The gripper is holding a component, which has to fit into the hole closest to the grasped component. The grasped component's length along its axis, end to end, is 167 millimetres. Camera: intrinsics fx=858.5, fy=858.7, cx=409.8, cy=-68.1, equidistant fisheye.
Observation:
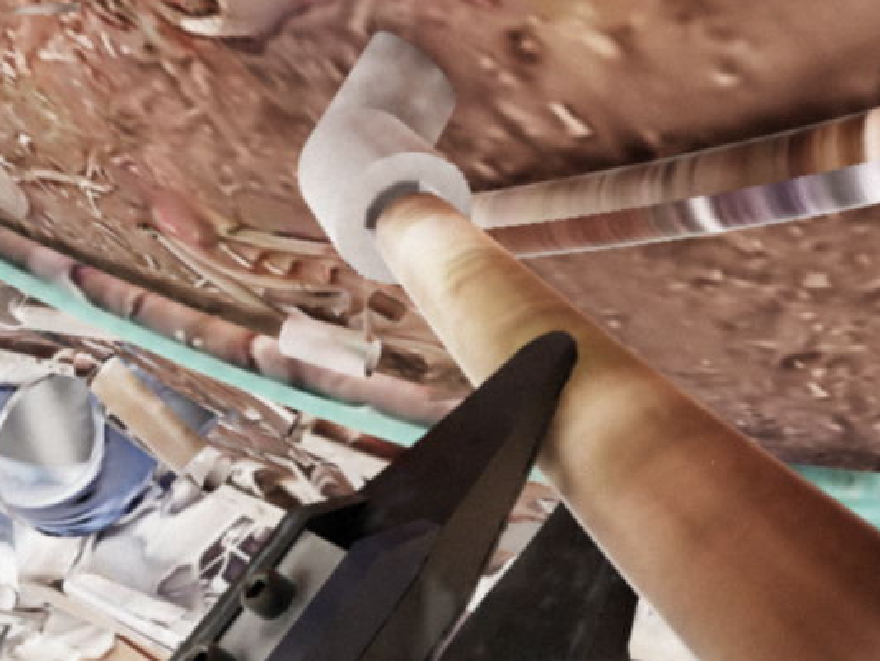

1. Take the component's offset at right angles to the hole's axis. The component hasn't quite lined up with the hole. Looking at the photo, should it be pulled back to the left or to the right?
It should be pulled back to the right.

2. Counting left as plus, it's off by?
1.4 mm

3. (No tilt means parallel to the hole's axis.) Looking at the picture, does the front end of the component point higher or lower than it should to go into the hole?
lower

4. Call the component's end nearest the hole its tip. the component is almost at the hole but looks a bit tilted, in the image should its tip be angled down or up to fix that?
its tip should be angled up.

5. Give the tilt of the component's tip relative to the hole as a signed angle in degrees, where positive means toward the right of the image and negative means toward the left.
+6°

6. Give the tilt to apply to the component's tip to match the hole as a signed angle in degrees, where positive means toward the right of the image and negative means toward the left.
-6°

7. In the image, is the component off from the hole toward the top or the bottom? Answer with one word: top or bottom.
top

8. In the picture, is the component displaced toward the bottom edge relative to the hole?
No
